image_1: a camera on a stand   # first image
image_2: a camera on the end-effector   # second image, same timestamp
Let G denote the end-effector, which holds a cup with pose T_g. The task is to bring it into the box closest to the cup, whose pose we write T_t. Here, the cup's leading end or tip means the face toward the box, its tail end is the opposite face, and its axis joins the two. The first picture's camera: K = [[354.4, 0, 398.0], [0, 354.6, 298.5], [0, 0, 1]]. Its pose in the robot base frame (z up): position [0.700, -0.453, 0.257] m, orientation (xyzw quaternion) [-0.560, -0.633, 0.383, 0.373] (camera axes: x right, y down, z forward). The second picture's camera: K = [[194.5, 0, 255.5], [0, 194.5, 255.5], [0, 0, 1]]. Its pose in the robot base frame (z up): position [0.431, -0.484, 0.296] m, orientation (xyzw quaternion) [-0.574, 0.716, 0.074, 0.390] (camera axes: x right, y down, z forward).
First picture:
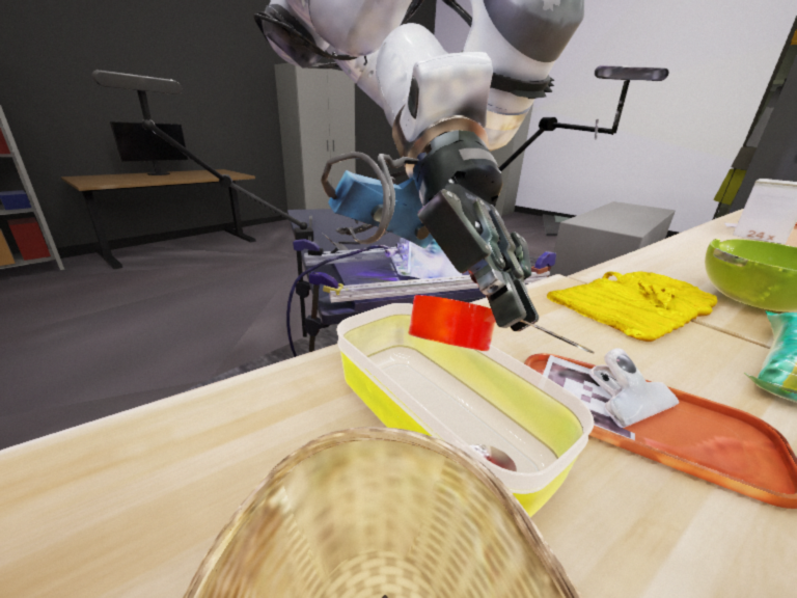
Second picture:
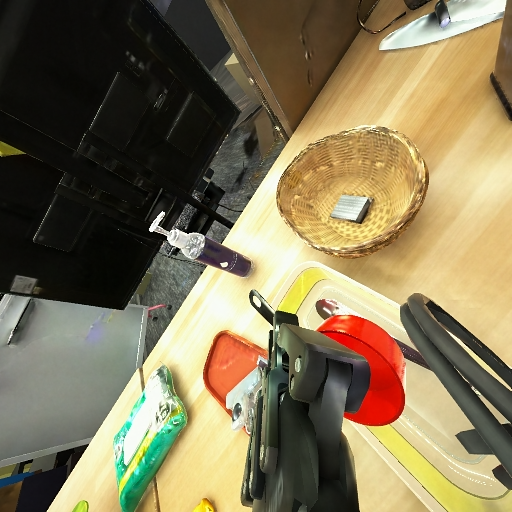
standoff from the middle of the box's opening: 20.0 mm

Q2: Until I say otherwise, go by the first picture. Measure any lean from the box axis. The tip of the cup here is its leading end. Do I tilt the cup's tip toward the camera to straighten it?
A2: No.
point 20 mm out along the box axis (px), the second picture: [356, 352]
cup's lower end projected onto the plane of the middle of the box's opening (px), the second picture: [361, 351]
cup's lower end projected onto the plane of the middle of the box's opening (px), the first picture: [445, 362]
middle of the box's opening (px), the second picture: [362, 352]
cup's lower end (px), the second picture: [355, 351]
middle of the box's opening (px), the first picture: [444, 362]

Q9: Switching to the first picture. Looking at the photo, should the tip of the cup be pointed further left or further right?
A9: It should be pointed further right.
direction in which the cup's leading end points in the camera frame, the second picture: [0.63, -0.18, 0.76]
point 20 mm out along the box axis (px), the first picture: [447, 343]
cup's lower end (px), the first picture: [447, 343]
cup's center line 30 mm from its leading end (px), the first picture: [454, 309]
